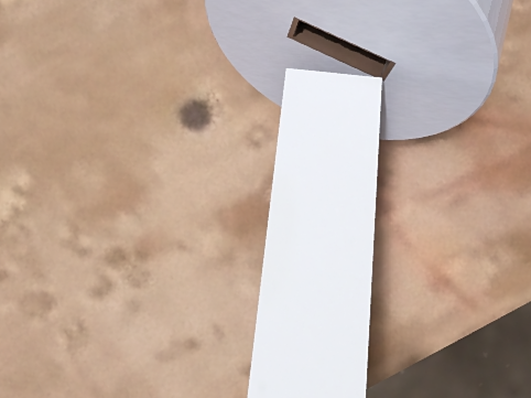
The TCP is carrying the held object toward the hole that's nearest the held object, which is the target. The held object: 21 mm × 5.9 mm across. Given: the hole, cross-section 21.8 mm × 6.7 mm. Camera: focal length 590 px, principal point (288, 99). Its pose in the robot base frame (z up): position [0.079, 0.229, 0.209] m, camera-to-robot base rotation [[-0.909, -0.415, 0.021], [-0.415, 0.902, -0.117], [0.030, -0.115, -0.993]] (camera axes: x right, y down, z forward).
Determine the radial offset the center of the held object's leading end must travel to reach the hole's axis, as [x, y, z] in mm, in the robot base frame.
[1.2, -2.0, 4.0]

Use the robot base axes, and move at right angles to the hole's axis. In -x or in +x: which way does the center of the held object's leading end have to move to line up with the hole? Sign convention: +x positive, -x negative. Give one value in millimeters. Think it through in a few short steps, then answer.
Move right ≈ -1.1 mm, along [-1.00, -0.02, 0.03]
Move away from the camera ≈ -4.5 mm, along [-0.04, 0.45, -0.89]
x: -1.1 × -1.0 + -4.5 × -0.04 = 1.3 mm
Final answer: +1.3

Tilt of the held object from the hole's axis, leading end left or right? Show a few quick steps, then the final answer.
Leading end at (332, 78)
50 mm back along its center line: (312, 315)
If it were straight, that would be at (243, 286)
The difference has a component of 78.7 px right
At about 5.45 px/mm, that's 78.7 / 5.45 = 14.4 mm
Its tail end leans asin(14.4 / 50) = 17° that way, so its leading end points left
Final answer: left

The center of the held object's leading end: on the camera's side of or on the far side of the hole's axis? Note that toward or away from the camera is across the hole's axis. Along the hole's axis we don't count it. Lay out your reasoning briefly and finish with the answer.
Leading end at (332, 78), hole at (340, 49)
Gap along the axis ≈ 4.7 mm
Pushed straight in, it lands at (339, 63)
Its miss has a component of 12.8 px away from the camera
Scale that way ≈ 2.82 px/mm
Offset = 12.8 / 2.82 = 4.5 mm
Final answer: far side

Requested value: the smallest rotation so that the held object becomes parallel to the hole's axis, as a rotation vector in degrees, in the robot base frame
[11, 8, -15]

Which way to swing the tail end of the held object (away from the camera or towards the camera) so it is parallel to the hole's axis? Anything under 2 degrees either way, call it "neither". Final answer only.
towards

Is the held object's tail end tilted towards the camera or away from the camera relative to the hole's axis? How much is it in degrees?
12 degrees away

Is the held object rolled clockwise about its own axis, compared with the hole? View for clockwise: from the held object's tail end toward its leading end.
no

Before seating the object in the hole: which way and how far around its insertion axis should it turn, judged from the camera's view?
clockwise 9°

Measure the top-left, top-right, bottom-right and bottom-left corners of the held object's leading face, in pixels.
(286, 68), (381, 77), (377, 88), (286, 79)

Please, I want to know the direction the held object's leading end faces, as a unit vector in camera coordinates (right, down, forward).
[0.11, -0.92, 0.37]
